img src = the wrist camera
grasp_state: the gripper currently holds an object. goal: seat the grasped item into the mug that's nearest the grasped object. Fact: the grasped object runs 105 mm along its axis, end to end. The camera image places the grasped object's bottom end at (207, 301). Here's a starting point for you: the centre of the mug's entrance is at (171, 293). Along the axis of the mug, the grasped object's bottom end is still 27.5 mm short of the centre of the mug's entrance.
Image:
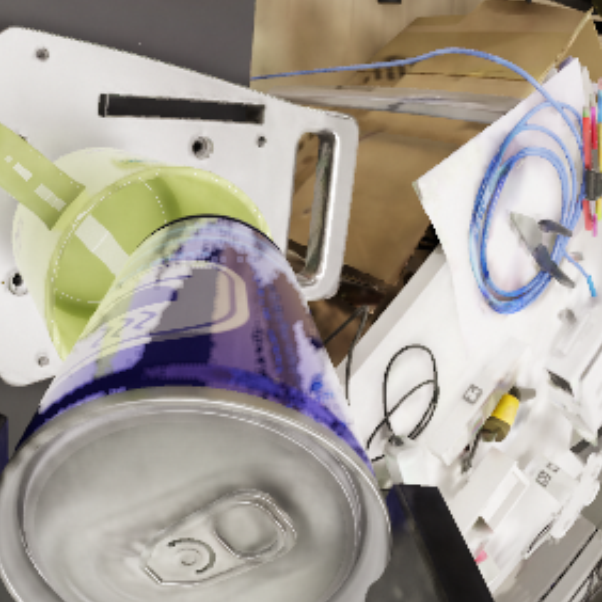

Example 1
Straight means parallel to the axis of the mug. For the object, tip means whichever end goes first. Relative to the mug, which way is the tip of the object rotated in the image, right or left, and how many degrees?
Right, 27 degrees
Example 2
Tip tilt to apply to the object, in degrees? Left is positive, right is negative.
+27°
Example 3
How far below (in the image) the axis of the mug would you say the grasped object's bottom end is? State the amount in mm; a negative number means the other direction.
-6.8
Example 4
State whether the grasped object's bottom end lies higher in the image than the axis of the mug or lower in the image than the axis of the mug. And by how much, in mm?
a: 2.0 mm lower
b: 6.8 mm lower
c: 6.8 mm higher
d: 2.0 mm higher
c
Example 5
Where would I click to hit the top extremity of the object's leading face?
(207, 213)
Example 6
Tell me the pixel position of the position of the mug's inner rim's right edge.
(272, 276)
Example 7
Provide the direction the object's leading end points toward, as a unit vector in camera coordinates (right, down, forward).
[0.01, -0.34, 0.94]
